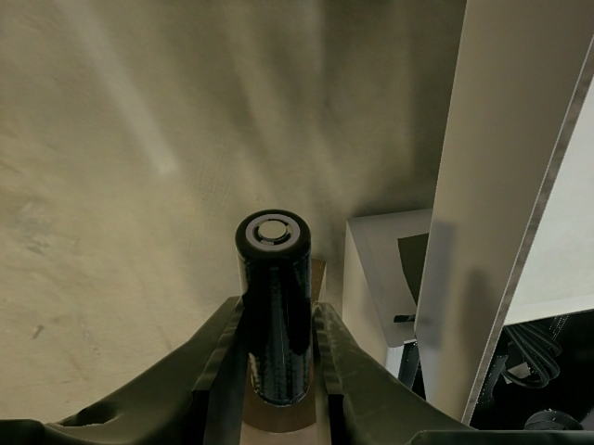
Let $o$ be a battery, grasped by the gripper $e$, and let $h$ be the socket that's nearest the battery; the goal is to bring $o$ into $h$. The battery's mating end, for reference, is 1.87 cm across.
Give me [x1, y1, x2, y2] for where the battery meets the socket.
[80, 125, 400, 445]
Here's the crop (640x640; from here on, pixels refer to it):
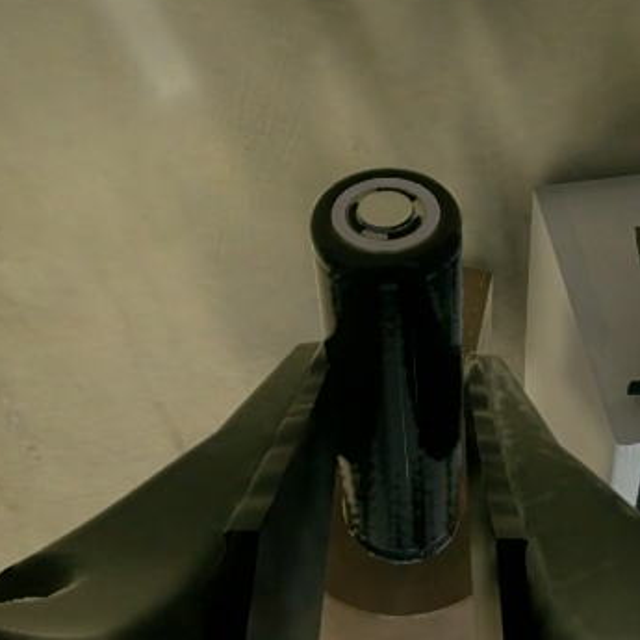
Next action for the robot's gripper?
Shift the battery 9 mm to the far side. Then slide it straight in.
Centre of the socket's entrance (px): [404, 499]
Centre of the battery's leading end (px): [403, 513]
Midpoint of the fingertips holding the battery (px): [395, 343]
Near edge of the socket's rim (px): [408, 556]
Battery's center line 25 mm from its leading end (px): [398, 418]
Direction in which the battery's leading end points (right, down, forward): [0.01, 0.76, 0.65]
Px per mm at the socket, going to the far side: 5.1
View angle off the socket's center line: 31°
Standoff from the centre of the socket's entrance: 10 mm
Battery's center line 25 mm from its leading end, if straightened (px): [396, 422]
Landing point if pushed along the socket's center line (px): [406, 546]
